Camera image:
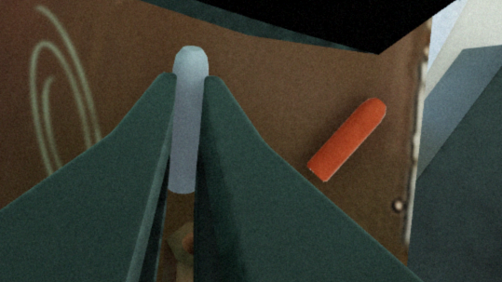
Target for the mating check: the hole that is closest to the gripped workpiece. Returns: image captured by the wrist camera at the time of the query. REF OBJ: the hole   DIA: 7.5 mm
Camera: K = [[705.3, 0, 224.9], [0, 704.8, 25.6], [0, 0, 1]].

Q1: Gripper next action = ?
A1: Tilt the gripped workpiece's tail end 7.3° closer to the camera, pivoting on its leading end. Move the gripped workpiece 5 mm right and 6 mm closer to the camera. Then push it straight in.
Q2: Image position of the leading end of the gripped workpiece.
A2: [181, 186]
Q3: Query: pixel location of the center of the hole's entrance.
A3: [201, 243]
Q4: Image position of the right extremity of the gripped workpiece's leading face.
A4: [199, 188]
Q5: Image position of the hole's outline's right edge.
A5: [221, 245]
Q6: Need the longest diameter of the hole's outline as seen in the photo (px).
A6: 40 px
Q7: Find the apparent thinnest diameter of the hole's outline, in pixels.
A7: 26 px
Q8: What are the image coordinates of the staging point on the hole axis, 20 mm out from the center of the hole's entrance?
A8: [209, 153]
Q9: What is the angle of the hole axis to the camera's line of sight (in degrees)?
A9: 51.7°
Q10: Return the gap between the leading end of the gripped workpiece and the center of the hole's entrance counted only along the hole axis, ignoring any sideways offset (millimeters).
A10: 8 mm
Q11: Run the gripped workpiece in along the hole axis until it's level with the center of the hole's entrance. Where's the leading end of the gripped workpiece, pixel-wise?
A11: [179, 222]
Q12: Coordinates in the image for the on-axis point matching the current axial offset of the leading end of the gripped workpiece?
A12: [204, 207]
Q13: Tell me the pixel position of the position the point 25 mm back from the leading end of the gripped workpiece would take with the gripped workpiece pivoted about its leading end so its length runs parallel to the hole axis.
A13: [190, 70]
